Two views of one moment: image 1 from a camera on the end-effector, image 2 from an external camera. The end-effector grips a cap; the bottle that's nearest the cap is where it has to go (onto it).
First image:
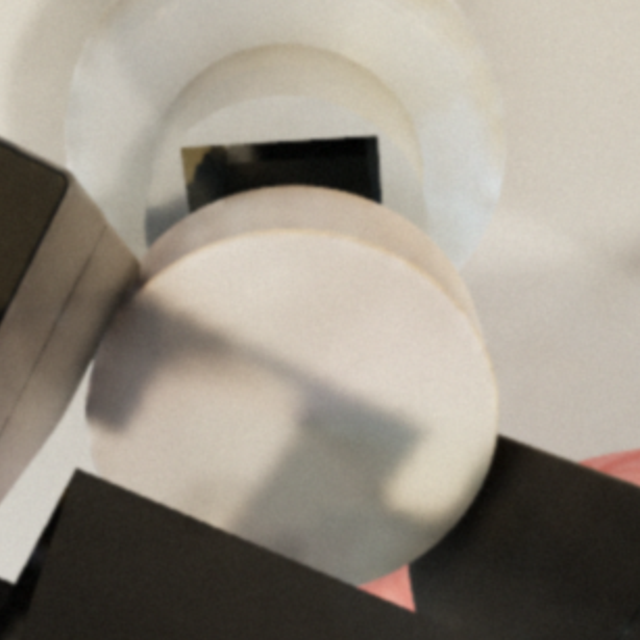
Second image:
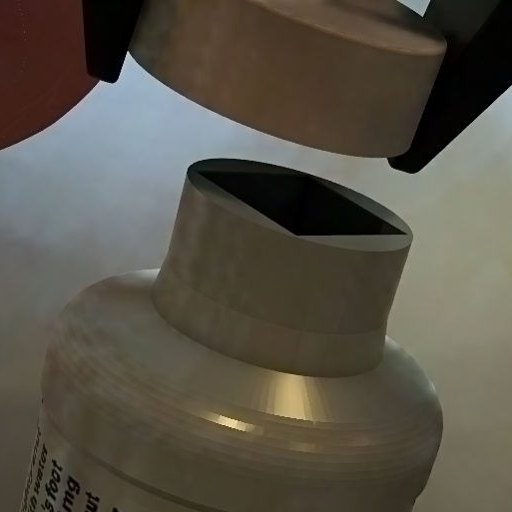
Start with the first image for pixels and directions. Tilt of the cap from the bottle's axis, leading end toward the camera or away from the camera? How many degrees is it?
away, 4°
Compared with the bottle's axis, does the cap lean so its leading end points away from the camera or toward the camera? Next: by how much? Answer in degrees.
away, 4°
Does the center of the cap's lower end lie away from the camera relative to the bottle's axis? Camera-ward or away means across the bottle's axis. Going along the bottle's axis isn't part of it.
yes
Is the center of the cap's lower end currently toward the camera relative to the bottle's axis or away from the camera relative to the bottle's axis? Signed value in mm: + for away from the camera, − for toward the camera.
10.5
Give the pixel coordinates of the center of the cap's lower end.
(298, 364)
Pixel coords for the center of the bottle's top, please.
(288, 231)
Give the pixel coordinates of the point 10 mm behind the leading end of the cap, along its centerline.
(296, 405)
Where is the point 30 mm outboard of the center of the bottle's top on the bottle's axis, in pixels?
(285, 360)
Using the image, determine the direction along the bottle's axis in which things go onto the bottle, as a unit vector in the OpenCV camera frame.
[-0.11, -0.45, 0.89]
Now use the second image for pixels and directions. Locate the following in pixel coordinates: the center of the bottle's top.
(302, 202)
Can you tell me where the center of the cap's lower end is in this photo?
(272, 90)
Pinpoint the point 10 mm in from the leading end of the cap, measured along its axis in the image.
(296, 18)
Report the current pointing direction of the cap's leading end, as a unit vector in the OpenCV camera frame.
[-0.37, 0.81, 0.45]
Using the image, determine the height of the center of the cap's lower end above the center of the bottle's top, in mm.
11.6 mm
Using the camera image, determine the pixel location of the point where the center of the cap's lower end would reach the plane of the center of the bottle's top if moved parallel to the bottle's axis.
(251, 172)
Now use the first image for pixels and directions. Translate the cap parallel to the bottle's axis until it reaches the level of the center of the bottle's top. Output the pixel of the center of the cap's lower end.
(298, 316)
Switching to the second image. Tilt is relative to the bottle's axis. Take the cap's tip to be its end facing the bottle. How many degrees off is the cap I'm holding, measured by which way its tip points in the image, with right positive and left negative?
-3°
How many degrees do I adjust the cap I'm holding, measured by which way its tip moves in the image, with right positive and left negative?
3°
